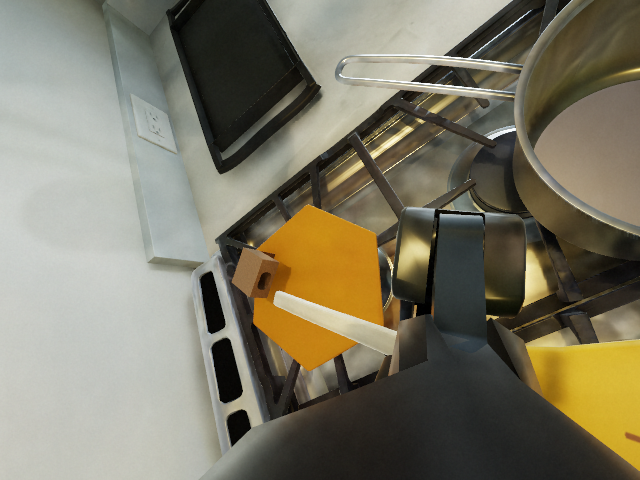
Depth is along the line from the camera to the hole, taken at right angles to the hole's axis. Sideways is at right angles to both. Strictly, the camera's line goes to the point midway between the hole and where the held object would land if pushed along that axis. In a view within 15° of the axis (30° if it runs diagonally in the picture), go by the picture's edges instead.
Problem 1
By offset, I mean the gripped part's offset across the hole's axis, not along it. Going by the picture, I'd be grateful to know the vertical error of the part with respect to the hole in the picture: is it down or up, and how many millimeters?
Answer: Down, 6 mm
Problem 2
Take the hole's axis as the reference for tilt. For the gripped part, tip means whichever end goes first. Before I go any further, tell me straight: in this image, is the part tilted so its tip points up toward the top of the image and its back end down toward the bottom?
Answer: No
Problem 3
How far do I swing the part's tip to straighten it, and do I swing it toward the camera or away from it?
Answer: 11°, toward the camera
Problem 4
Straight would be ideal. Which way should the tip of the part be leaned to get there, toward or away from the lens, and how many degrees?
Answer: Toward the lens, 11°
